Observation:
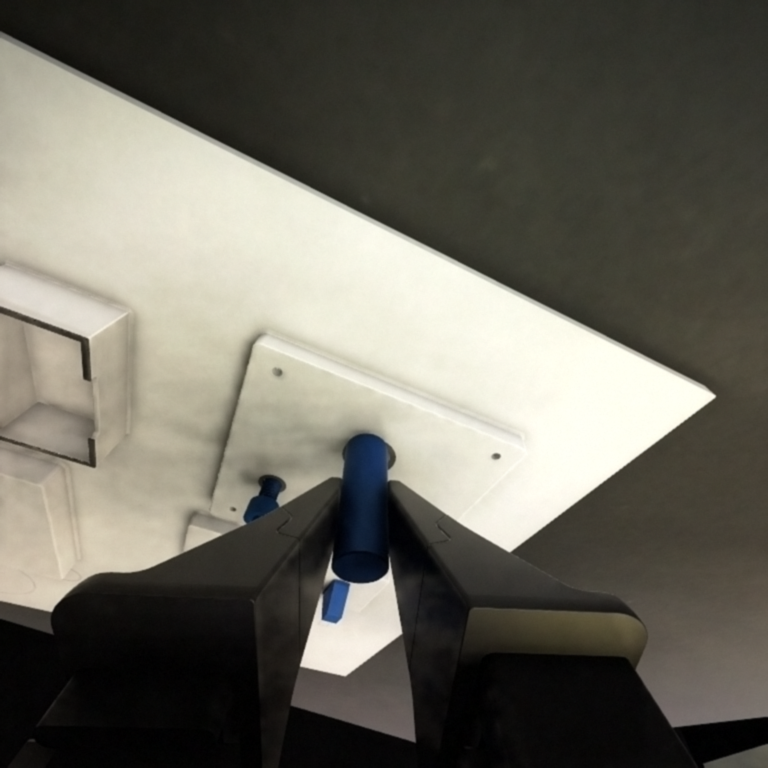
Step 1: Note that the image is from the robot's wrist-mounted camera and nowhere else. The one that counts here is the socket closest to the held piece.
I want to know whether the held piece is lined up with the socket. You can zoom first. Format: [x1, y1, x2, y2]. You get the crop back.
[220, 330, 500, 610]
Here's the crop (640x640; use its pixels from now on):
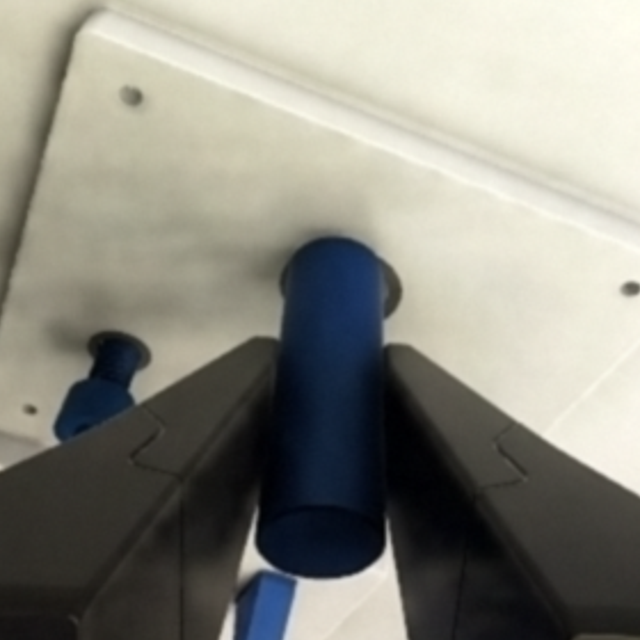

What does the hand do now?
Tilt the held piece's tail end 3.2° left and 3.2° farther from the camera, pivoting on its leading end. Move the held piece 1.3 mm right and 6.3 mm farther from the camera. Then guide it straight in.
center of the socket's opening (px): [340, 289]
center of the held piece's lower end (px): [335, 270]
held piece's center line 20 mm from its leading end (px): [330, 361]
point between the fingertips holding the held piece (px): [338, 361]
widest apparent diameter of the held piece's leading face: 94 px
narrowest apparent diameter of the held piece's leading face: 69 px
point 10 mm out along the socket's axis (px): [335, 333]
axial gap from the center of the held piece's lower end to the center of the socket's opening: 1.5 mm
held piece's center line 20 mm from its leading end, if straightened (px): [322, 365]
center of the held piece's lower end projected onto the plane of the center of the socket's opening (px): [336, 264]
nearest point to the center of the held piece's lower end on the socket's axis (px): [339, 295]
